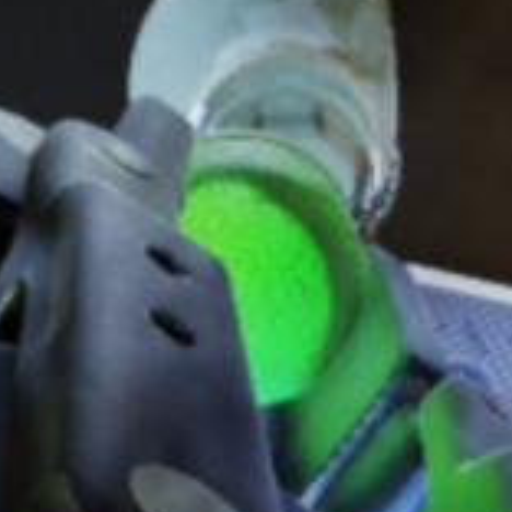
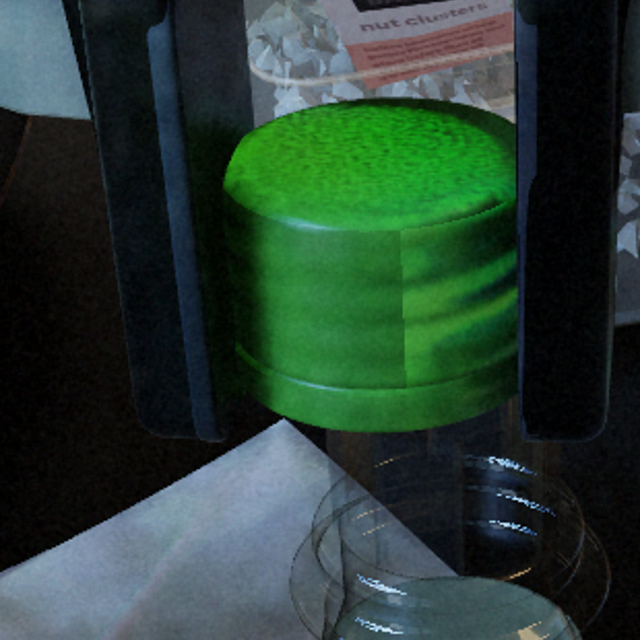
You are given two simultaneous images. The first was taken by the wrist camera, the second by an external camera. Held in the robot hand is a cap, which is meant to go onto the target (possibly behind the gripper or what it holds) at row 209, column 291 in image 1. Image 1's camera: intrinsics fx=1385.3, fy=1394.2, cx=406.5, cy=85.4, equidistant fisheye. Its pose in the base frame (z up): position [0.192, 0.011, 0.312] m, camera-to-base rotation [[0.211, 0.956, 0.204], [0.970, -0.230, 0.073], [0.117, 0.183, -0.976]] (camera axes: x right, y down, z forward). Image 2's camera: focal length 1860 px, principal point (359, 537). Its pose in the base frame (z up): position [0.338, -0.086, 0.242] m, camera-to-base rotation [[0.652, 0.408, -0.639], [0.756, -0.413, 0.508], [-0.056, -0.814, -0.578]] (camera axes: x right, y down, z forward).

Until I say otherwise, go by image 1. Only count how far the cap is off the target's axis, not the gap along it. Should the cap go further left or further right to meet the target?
right
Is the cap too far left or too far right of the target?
left
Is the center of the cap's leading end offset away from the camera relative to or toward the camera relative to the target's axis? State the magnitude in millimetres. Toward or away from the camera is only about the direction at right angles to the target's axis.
Away, 1.8 mm
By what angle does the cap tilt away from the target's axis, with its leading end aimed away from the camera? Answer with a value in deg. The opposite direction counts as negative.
0
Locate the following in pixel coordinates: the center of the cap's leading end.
(238, 243)
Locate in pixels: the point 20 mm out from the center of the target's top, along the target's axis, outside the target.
(299, 264)
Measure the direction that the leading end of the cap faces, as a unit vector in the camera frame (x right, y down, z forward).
[-0.13, -0.17, 0.98]
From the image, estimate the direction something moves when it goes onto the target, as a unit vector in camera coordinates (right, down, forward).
[-0.12, -0.18, 0.98]
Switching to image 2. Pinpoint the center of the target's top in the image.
(442, 381)
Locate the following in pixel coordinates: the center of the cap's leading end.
(388, 353)
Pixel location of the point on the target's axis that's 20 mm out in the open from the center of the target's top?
(434, 165)
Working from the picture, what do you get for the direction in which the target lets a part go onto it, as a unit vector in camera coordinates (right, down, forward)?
[0.06, 0.81, 0.58]
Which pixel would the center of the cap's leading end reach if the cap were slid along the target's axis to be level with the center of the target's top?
(391, 412)
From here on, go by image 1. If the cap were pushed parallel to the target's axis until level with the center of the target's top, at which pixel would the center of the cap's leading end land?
(238, 228)
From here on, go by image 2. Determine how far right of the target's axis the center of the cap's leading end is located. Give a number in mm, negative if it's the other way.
-4.4
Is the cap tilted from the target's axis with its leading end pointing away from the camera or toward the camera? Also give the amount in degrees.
Toward, 1°
